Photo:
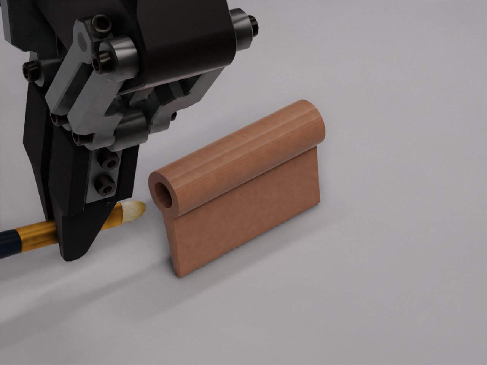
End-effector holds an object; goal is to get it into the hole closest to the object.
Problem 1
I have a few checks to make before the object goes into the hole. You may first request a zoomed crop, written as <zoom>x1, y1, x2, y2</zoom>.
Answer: <zoom>100, 170, 200, 270</zoom>
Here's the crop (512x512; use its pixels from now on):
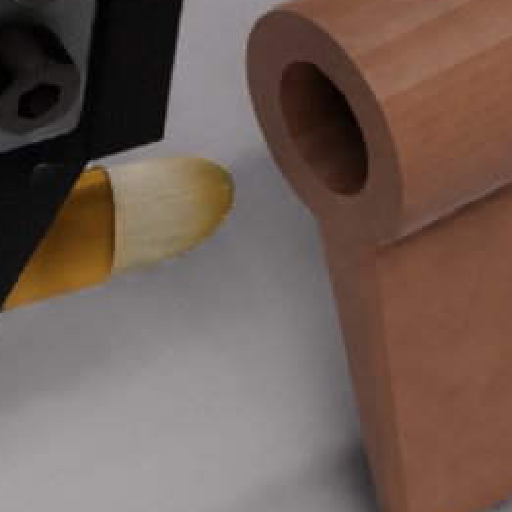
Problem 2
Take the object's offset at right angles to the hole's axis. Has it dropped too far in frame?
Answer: Yes
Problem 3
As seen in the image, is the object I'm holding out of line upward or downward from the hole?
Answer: downward
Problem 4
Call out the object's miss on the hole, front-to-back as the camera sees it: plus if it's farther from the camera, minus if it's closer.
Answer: +8.8 mm
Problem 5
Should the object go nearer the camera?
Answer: Yes
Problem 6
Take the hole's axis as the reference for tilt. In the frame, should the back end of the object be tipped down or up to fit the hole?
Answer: down
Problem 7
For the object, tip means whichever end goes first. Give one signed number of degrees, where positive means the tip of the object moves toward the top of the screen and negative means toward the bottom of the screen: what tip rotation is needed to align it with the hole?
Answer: 11
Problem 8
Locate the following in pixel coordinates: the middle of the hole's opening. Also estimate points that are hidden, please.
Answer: [323, 128]
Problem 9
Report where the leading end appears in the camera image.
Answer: [236, 189]
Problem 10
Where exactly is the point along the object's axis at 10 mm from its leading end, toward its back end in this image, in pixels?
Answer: [91, 227]
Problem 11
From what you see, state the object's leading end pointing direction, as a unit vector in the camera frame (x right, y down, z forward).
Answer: [0.82, -0.22, 0.53]
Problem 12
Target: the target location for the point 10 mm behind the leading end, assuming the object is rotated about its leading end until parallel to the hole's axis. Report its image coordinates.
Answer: [100, 257]
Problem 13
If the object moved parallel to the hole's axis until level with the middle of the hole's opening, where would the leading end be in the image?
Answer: [270, 172]
